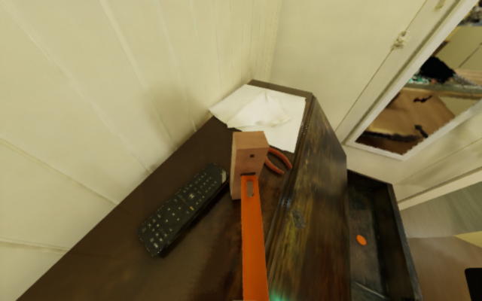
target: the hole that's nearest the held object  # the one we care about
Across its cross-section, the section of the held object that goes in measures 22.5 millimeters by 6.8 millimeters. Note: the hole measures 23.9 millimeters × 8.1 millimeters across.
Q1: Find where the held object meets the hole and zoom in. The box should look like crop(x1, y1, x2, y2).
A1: crop(190, 140, 300, 250)
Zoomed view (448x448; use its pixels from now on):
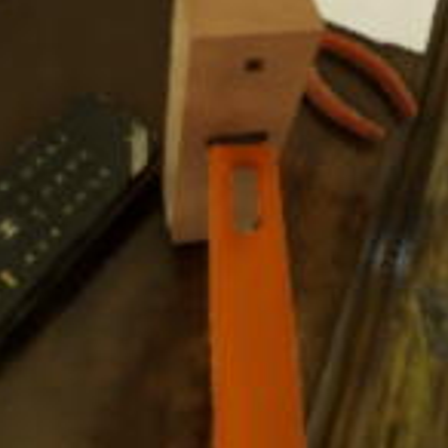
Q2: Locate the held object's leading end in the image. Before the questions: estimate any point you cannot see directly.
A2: (241, 147)
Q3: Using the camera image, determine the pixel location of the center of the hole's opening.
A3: (237, 139)
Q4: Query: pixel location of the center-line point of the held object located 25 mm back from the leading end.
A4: (246, 215)
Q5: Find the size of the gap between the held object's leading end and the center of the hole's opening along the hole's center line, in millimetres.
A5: 8.6
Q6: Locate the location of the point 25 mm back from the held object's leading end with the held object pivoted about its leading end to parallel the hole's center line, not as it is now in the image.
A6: (257, 217)
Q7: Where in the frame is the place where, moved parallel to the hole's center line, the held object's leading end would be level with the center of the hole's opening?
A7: (236, 126)
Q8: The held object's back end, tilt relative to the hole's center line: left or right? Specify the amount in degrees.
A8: 7.5° left
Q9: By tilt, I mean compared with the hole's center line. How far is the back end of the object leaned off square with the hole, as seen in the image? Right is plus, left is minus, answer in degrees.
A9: -7.5°
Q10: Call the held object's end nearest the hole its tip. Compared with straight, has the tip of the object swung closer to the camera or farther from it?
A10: farther
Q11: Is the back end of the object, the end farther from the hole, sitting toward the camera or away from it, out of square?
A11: Toward the camera
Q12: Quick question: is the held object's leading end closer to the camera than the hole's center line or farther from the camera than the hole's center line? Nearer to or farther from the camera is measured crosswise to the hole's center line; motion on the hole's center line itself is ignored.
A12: closer
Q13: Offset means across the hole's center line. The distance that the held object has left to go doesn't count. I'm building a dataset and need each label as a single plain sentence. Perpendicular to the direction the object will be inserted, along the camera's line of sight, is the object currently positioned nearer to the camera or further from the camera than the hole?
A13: It is positioned nearer to the camera.
